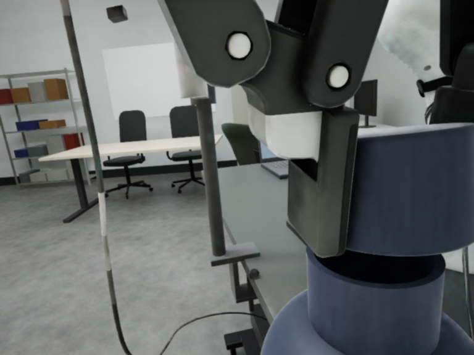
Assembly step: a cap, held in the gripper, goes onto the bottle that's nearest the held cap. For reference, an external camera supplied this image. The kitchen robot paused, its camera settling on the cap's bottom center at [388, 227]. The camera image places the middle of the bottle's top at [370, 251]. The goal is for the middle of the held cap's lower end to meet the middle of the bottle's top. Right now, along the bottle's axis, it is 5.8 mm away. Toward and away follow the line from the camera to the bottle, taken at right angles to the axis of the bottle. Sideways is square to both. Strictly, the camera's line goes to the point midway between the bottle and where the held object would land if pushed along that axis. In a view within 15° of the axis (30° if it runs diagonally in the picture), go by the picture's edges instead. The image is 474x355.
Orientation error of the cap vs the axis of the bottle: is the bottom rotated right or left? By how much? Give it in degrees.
Right, 4.3 degrees
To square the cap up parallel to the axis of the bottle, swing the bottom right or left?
Left
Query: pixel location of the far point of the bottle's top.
[372, 226]
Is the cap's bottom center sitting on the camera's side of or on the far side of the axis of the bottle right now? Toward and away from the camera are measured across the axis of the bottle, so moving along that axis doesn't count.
Far side
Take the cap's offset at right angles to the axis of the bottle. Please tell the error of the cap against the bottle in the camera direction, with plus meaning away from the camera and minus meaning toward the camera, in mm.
+4.7 mm
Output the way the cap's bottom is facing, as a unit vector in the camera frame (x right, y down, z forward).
[0.12, 0.98, 0.14]
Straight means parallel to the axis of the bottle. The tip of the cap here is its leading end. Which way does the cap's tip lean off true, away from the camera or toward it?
Toward
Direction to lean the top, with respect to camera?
Toward the camera.
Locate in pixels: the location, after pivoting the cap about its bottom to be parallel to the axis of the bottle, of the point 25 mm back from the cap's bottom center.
[392, 143]
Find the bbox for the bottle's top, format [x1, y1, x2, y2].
[305, 225, 445, 288]
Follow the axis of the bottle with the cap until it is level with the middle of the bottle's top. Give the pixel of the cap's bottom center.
[388, 245]
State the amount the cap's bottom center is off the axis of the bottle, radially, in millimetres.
6.7 mm
